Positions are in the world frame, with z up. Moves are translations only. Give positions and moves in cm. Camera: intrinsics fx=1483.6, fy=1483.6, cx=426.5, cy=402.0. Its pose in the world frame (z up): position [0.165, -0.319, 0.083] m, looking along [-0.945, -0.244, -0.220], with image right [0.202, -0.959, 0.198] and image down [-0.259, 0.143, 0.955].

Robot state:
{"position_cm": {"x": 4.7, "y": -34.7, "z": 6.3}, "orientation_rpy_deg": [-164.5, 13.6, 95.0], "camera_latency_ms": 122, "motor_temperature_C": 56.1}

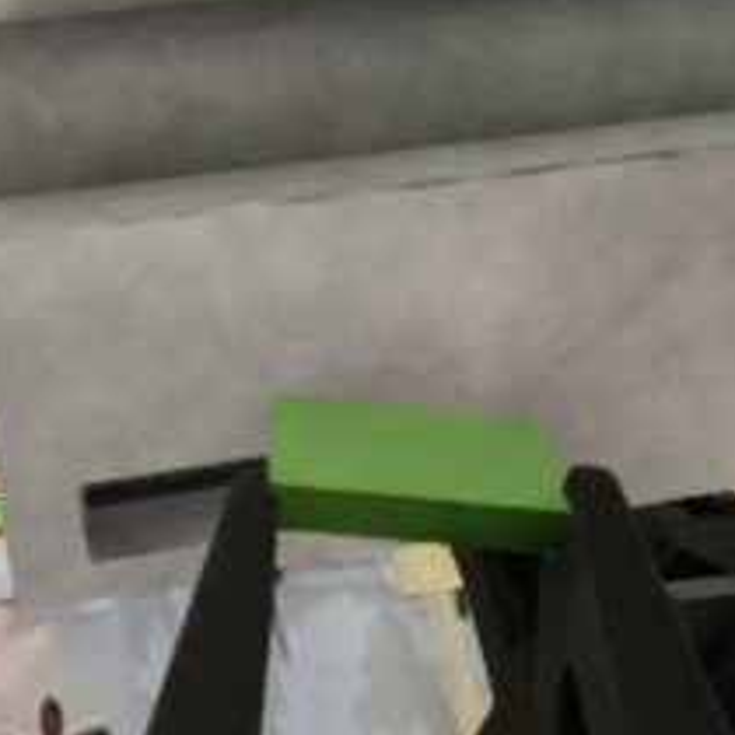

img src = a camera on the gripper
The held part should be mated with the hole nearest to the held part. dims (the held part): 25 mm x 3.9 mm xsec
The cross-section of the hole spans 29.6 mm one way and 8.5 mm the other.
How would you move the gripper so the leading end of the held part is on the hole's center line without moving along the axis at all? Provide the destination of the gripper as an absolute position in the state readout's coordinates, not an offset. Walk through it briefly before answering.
Now at {"x": 4.7, "y": -34.7, "z": 6.3}
Move by {"x": -0.6, "y": 1.6, "z": 0.8}
x: 4.7 - 0.6 = 4.1
y: -34.7 + 1.6 = -33.1
z: 6.3 + 0.8 = 7.1
So: {"x": 4.1, "y": -33.1, "z": 7.1}
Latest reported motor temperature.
56.1 C
